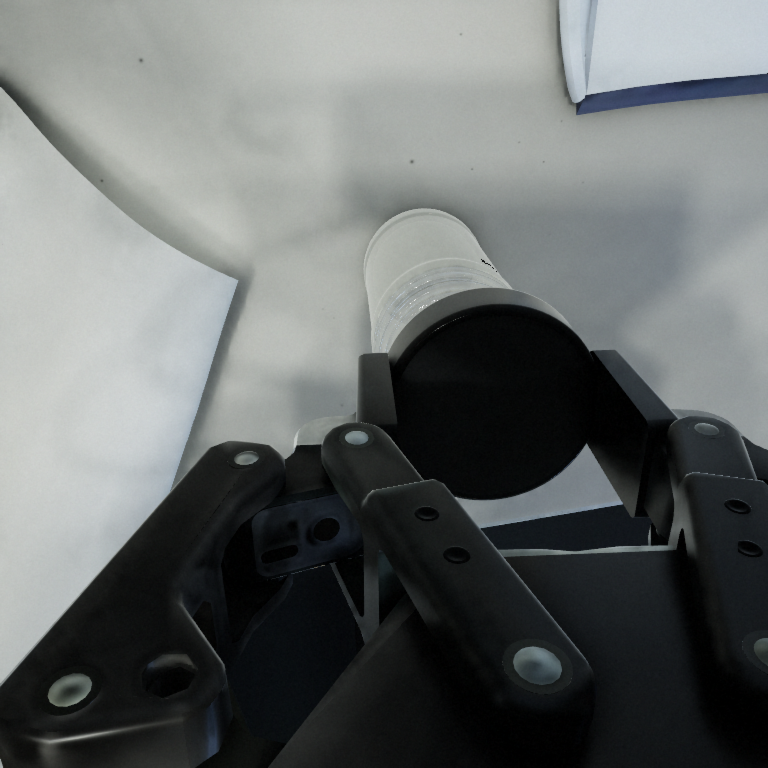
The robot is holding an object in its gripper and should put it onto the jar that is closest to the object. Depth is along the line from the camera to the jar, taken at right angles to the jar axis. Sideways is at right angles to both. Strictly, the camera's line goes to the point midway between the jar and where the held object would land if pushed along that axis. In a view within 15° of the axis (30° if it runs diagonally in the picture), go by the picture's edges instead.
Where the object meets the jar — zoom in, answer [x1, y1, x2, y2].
[320, 200, 660, 540]
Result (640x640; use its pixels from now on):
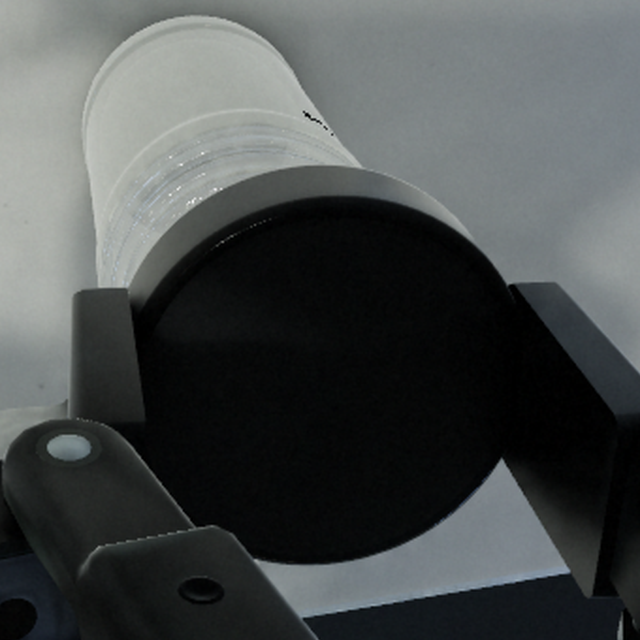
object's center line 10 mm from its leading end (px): x=320, y=384
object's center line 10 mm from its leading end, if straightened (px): x=321, y=385
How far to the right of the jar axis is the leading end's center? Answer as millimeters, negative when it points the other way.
3.5
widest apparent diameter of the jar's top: 287 px
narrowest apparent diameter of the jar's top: 257 px
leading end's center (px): x=306, y=350
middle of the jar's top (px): x=263, y=309
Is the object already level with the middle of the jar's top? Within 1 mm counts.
no
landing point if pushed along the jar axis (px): x=271, y=267
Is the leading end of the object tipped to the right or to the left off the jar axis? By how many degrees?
0°
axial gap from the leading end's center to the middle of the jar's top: 28.5 mm
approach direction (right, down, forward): [-0.06, -0.42, 0.90]
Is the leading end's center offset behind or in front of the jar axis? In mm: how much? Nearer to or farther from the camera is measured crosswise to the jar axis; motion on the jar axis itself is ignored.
in front, 5.8 mm
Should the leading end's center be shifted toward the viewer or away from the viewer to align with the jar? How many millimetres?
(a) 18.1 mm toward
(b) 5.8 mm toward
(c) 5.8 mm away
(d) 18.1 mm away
c
